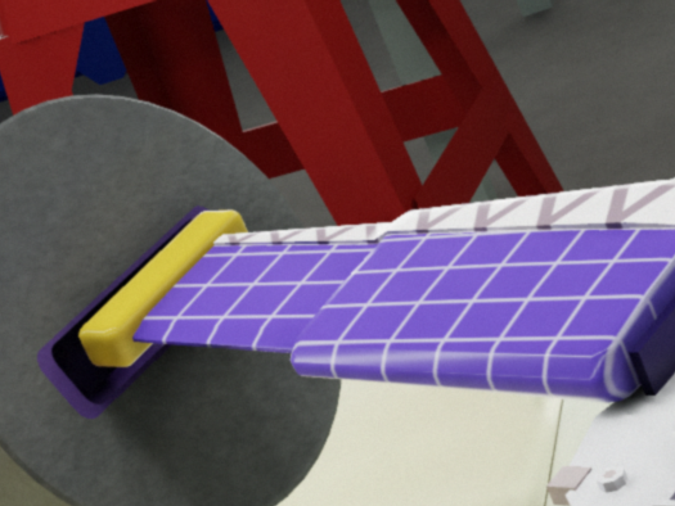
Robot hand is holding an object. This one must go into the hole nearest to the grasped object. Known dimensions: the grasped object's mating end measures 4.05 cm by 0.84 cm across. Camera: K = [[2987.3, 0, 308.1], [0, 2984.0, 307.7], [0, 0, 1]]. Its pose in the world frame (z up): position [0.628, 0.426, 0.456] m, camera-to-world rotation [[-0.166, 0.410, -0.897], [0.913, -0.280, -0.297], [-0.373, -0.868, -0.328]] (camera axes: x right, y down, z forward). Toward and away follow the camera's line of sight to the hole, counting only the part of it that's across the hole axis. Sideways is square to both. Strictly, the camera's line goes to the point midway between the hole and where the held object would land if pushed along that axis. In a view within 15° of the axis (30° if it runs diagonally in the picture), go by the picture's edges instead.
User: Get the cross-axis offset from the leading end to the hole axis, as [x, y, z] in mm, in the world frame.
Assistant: [1.5, 0.5, -3.1]

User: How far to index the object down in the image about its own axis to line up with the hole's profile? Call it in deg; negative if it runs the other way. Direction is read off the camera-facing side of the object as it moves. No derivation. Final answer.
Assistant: -1

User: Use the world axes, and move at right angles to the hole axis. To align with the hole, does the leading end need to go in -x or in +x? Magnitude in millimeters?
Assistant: +x, 1.5 mm

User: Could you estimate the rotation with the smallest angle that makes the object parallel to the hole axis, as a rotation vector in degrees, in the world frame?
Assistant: [22, -11, -2]

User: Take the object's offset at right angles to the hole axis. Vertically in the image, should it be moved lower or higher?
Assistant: Lower

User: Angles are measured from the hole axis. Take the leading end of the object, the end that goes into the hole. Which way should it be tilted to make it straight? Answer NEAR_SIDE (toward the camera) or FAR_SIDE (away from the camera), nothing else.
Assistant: FAR_SIDE

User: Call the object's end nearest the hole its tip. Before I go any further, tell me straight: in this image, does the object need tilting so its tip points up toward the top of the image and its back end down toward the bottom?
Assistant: No

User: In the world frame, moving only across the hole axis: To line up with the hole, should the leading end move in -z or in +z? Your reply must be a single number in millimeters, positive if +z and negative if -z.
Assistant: -3.1
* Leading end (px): [146, 287]
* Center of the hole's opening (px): [146, 309]
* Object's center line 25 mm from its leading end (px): [250, 286]
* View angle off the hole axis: 37°
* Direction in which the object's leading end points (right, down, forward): [-0.76, 0.00, 0.65]
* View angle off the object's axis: 46°
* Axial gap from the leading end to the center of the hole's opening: 2.6 mm
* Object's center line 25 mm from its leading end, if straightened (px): [218, 236]
